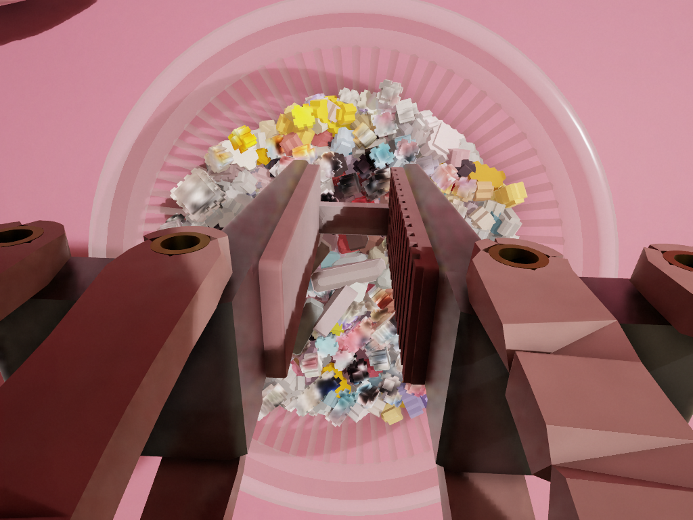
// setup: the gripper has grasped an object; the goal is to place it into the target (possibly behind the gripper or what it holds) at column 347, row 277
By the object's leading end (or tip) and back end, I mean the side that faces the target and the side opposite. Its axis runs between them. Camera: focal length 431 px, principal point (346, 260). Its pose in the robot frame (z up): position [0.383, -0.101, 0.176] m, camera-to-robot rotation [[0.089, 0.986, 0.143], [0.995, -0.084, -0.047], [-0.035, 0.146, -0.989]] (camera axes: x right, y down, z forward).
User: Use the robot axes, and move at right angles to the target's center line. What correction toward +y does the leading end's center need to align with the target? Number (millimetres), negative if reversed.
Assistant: -4
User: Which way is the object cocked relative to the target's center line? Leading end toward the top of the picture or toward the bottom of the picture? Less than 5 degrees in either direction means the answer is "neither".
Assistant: Up
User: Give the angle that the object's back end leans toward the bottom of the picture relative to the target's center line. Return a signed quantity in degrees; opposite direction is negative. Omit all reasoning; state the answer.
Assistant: 10
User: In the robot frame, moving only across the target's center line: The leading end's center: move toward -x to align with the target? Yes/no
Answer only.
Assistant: No
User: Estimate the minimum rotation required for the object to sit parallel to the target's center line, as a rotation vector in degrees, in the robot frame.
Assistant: [-1, -10, 0]
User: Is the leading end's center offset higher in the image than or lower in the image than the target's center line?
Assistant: Higher
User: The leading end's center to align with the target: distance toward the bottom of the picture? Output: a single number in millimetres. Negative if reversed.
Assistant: 19
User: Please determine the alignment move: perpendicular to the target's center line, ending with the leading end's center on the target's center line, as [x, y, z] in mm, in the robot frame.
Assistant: [18.6, -3.6, 0.0]
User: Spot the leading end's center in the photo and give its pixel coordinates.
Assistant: (353, 216)
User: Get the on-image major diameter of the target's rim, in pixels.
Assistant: 502
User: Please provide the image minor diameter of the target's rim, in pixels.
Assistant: 491
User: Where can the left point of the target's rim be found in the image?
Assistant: (102, 275)
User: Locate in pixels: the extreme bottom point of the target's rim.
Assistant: (347, 504)
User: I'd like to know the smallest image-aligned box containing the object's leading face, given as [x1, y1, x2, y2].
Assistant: [315, 201, 392, 231]
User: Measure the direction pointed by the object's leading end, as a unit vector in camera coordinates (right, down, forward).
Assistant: [0.03, -0.31, 0.95]
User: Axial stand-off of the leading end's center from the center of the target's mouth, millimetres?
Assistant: Hard to tell from nearly end-on: probably 9 to 23 mm. A look from the side would help.
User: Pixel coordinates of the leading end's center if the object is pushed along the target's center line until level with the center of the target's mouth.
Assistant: (354, 214)
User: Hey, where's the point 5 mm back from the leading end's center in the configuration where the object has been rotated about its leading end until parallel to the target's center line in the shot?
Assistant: (353, 217)
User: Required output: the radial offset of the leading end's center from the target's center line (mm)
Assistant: 19
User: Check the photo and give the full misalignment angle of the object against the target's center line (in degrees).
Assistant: 10
